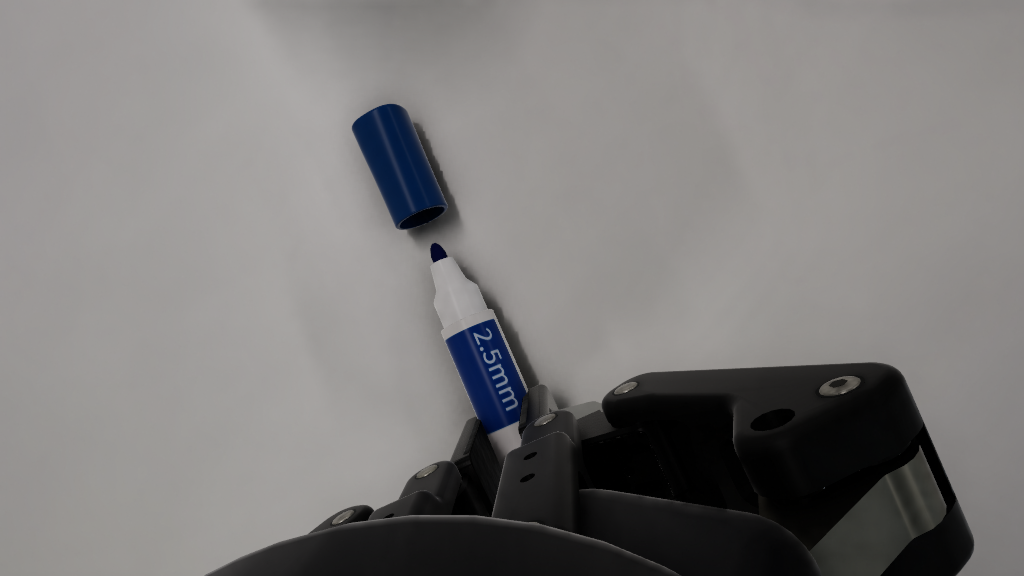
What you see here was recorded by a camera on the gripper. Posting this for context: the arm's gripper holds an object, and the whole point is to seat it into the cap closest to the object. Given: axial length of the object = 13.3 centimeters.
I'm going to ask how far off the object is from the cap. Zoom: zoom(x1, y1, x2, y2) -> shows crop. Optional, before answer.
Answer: zoom(360, 180, 520, 340)
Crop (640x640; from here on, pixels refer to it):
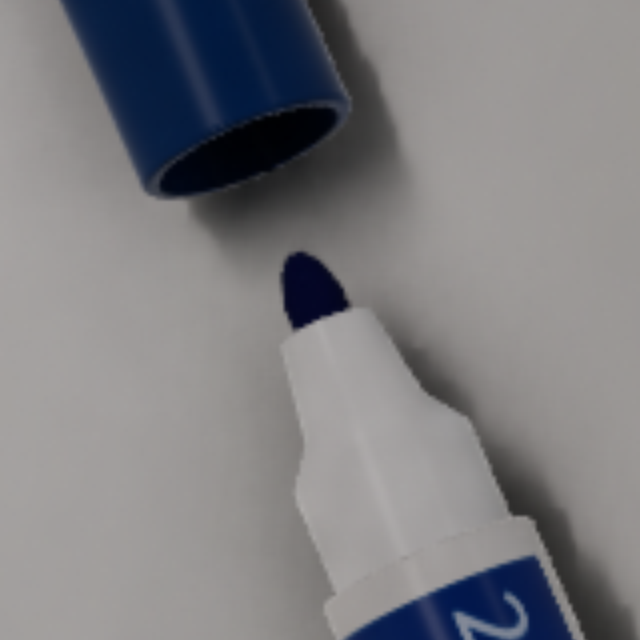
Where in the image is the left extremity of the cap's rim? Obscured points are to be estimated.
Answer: [159, 188]
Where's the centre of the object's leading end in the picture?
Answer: [293, 252]
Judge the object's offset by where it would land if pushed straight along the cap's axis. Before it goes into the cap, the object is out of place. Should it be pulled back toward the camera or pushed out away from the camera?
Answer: Pushed out
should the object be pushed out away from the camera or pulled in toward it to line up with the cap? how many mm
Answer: pushed out away from the camera, 3 mm
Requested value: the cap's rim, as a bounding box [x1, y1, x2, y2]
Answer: [159, 106, 337, 194]
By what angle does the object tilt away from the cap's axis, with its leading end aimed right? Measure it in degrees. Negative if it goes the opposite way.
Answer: 0
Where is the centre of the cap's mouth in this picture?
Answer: [249, 151]
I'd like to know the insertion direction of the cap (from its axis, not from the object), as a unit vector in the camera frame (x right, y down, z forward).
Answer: [-0.41, -0.91, 0.11]
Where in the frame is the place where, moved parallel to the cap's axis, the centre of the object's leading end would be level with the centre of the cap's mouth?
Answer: [245, 141]
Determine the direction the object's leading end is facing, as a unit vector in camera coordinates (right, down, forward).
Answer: [-0.40, -0.90, 0.15]
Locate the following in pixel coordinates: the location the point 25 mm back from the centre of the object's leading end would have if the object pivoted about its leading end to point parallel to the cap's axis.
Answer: [435, 576]
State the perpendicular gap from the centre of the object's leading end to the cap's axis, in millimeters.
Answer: 3 mm
